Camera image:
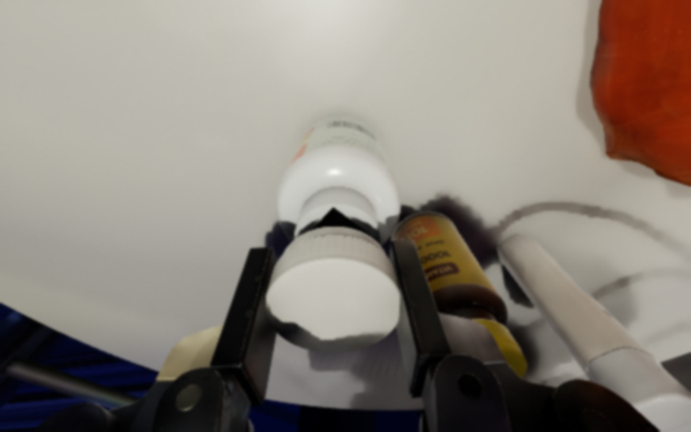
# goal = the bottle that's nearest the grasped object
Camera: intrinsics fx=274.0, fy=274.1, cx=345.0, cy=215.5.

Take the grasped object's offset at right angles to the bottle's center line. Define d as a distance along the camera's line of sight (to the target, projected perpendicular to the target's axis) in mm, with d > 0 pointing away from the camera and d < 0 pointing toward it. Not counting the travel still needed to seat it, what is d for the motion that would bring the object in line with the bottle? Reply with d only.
-3.2
